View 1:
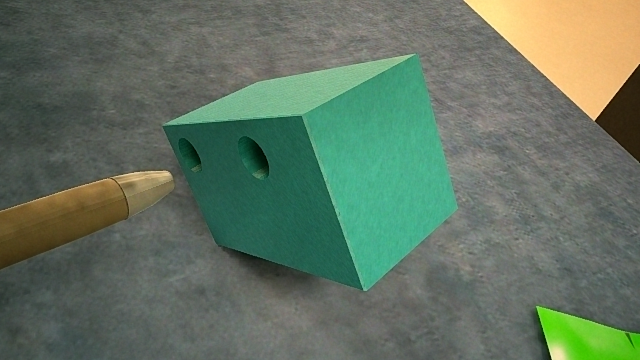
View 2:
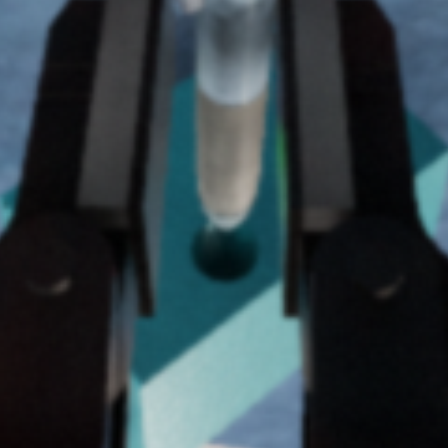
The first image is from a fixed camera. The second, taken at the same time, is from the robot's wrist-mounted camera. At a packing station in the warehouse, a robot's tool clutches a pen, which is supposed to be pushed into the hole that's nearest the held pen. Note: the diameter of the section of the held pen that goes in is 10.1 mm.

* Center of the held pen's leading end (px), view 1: (170, 179)
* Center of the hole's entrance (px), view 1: (253, 158)
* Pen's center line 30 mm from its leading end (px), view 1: (36, 227)
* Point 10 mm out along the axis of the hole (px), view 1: (224, 174)
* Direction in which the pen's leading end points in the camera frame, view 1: [0.65, -0.31, 0.69]
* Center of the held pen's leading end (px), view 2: (226, 216)
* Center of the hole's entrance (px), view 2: (225, 249)
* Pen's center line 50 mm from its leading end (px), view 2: (232, 89)
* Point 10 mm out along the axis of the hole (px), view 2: (225, 221)
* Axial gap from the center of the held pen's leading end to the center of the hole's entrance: 26 mm
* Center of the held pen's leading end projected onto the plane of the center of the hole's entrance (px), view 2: (224, 293)
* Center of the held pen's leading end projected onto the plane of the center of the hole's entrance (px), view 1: (255, 135)

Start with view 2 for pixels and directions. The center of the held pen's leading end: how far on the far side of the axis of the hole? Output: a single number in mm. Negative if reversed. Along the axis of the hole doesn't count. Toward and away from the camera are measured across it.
-9

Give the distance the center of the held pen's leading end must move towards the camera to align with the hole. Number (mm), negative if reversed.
-9

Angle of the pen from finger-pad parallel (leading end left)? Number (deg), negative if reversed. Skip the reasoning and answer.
2

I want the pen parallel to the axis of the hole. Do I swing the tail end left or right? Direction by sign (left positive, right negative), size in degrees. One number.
1

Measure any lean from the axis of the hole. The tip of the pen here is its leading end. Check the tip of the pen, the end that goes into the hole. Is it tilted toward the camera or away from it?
Away from it

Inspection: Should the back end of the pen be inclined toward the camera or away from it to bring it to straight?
The back end should be inclined 12° away from the camera.
